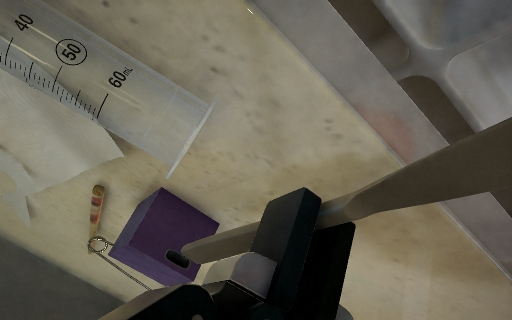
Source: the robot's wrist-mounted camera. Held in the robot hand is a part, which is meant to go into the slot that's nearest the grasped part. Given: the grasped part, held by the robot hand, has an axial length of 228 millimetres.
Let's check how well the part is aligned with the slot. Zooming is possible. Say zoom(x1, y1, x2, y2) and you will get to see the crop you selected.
zoom(130, 200, 250, 320)
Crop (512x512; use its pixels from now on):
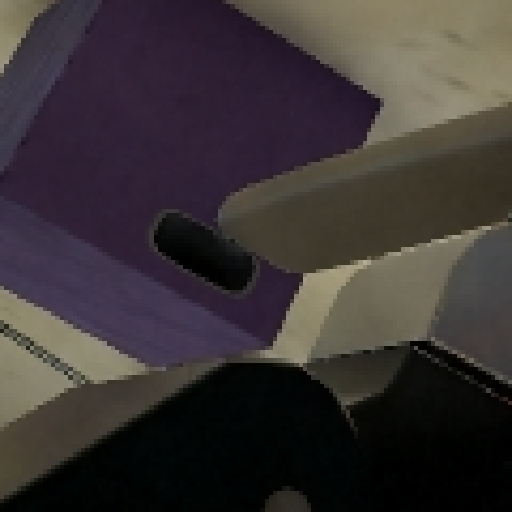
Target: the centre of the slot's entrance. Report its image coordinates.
(204, 253)
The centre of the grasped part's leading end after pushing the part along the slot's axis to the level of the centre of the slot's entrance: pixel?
(168, 263)
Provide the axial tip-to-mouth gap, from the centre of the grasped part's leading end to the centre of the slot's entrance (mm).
31 mm
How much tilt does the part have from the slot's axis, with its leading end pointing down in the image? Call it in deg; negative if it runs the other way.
0
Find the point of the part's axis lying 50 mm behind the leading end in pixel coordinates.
(460, 175)
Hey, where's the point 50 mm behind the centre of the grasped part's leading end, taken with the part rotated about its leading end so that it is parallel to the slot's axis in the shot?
(462, 177)
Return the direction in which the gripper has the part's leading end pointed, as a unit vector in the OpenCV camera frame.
[-0.54, 0.32, 0.78]
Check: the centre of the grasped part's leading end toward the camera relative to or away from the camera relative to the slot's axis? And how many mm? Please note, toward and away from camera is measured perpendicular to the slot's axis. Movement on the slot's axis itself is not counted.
Toward, 6 mm
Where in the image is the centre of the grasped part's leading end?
(259, 237)
